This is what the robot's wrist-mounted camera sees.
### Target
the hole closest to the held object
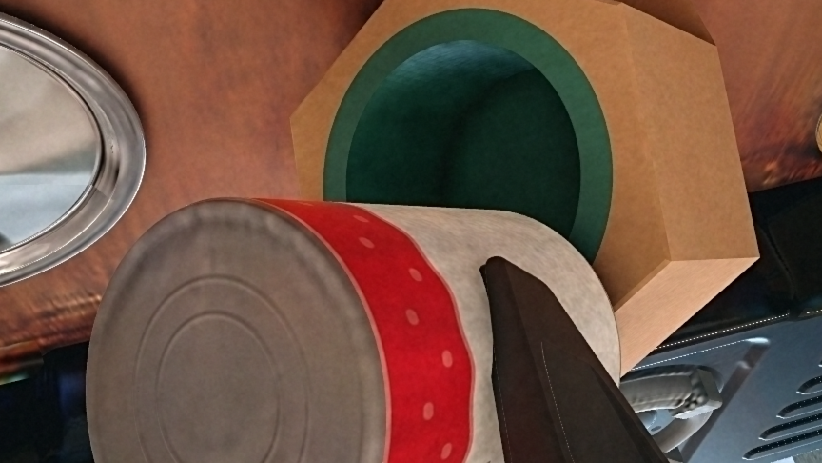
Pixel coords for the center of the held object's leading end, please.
[493, 350]

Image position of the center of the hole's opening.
[454, 179]

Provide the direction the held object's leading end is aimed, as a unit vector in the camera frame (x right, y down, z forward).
[0.55, 0.04, 0.83]

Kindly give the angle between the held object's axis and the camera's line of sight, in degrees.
30.9

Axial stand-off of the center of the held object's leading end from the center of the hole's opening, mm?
6.3 mm

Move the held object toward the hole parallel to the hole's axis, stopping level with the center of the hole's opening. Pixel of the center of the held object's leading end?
[513, 347]

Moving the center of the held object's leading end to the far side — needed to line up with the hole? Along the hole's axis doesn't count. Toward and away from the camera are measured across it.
Yes

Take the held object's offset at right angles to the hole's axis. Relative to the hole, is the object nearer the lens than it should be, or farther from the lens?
Nearer

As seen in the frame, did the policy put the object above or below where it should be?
Below

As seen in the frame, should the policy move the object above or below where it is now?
Above

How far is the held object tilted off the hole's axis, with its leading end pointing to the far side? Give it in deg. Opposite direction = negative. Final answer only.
0.9

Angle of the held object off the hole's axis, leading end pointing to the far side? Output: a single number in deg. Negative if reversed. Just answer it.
0.9
